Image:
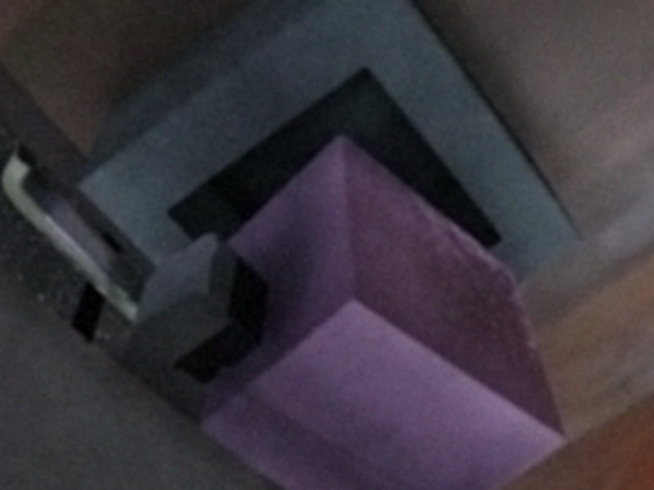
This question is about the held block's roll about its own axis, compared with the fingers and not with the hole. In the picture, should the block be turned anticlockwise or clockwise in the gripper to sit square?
clockwise
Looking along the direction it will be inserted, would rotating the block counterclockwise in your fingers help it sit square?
No
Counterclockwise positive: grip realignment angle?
-8°
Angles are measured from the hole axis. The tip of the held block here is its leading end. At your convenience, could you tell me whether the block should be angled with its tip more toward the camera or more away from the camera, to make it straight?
Away
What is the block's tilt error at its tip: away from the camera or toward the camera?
The tip is off by 3° toward the camera.
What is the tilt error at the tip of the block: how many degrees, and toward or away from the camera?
3° toward the camera
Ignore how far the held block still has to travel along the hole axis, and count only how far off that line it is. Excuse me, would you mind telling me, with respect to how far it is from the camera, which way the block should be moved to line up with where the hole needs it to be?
Nearer the camera
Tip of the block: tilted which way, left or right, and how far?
3° to the right
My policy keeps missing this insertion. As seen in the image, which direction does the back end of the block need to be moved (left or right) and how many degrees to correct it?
Right, 3 degrees
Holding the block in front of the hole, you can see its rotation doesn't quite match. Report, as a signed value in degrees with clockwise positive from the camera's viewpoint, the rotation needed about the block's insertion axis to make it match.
+11 degrees
